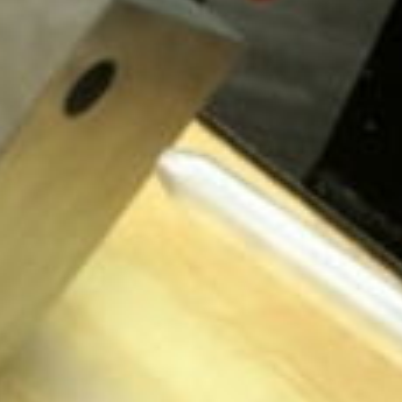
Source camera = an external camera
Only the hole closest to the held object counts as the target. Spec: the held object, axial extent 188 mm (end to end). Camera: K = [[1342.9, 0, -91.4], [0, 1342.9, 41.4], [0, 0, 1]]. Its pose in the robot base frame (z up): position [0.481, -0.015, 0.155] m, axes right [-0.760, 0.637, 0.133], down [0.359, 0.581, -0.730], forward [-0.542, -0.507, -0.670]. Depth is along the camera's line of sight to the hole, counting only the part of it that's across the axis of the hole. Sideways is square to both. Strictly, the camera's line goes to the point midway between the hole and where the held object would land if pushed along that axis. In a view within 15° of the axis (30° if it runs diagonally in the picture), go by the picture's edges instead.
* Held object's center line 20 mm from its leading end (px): [324, 274]

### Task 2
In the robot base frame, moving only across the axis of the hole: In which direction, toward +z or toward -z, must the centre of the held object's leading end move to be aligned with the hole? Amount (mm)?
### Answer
+z, 3 mm
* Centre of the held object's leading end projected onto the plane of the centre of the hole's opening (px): [94, 100]

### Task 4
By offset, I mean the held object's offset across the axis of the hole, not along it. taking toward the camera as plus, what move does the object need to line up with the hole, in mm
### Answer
+3 mm

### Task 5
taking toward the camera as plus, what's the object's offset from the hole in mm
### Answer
-3 mm

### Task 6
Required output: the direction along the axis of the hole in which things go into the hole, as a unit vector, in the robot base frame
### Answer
[0.00, -1.00, 0.00]
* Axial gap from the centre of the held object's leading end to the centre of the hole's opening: 10 mm
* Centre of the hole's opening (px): [90, 88]
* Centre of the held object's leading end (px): [161, 158]
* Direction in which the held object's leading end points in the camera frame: [-0.75, -0.55, 0.36]

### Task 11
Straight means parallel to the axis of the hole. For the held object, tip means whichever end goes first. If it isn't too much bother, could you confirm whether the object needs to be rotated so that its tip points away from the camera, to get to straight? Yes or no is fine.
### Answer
Yes

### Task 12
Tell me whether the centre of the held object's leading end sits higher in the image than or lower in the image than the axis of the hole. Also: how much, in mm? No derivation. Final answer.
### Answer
Lower, 1 mm

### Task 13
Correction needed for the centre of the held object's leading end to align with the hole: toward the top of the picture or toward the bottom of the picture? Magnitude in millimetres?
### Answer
Up, 1 mm
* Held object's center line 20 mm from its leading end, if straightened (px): [310, 285]
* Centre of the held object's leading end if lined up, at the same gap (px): [158, 145]

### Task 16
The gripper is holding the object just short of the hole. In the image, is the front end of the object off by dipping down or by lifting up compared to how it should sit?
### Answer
down

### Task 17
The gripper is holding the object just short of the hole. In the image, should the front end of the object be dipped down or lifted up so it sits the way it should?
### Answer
up

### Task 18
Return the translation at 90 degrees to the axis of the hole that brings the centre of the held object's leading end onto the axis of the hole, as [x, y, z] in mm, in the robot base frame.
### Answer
[1.6, 0.0, 2.8]
